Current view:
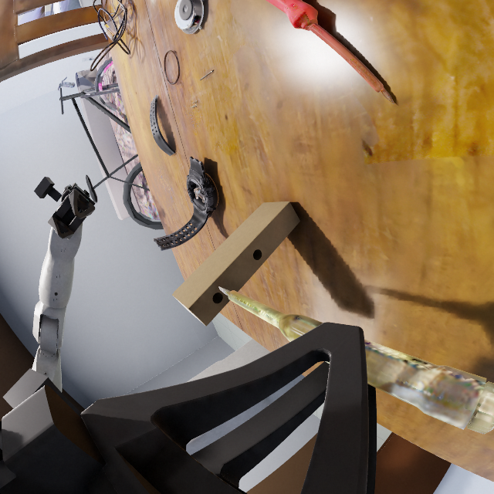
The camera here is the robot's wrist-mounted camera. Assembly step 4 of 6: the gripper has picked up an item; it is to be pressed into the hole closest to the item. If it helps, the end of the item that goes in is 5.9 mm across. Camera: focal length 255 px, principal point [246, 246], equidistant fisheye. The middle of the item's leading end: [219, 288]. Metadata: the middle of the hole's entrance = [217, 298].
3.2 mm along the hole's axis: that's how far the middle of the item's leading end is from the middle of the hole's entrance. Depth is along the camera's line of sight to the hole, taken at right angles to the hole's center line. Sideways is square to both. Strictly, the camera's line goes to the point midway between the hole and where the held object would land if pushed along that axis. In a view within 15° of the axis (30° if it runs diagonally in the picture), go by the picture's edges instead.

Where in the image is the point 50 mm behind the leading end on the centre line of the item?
[272, 316]
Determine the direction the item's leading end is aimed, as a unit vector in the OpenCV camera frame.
[-0.55, -0.11, 0.83]
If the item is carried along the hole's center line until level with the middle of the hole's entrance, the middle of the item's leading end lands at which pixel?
[217, 287]
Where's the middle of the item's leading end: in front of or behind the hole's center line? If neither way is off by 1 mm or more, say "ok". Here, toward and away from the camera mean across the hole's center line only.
In front
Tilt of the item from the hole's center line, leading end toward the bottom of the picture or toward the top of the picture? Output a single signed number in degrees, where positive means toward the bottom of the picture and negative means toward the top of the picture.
-1
